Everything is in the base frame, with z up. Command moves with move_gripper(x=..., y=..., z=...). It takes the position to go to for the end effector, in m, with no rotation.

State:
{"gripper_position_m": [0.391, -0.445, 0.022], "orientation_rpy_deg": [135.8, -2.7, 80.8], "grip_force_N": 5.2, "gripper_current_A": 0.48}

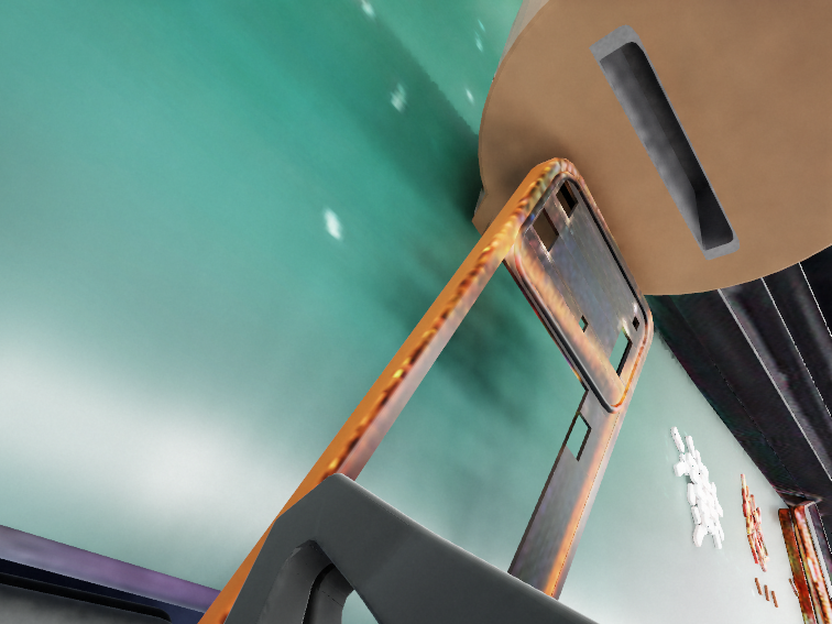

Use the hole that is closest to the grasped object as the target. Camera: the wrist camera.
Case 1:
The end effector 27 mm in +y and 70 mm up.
move_gripper(x=0.391, y=-0.418, z=0.092)
